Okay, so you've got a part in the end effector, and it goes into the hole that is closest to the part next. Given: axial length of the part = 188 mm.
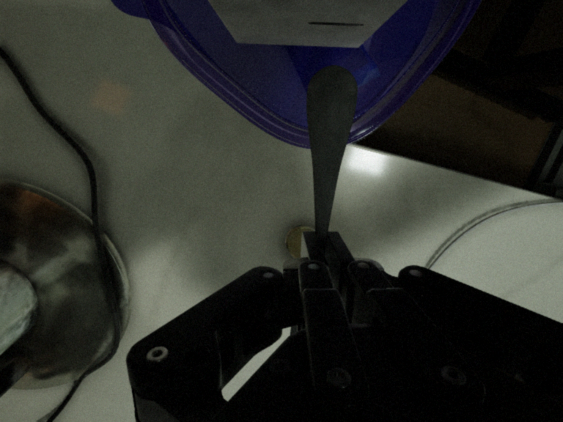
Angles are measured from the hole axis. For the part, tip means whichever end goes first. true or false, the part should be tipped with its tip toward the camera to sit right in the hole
false
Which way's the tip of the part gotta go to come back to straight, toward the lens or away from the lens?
Away
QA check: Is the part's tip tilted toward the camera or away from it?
The tip is tilted 4° toward the camera.
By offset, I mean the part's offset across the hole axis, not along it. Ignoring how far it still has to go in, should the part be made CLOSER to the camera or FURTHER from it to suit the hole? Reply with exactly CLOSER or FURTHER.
FURTHER
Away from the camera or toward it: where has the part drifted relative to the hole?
Toward it
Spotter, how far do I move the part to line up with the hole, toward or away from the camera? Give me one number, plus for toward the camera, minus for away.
-5.4 mm
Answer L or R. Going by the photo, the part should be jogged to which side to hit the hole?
L
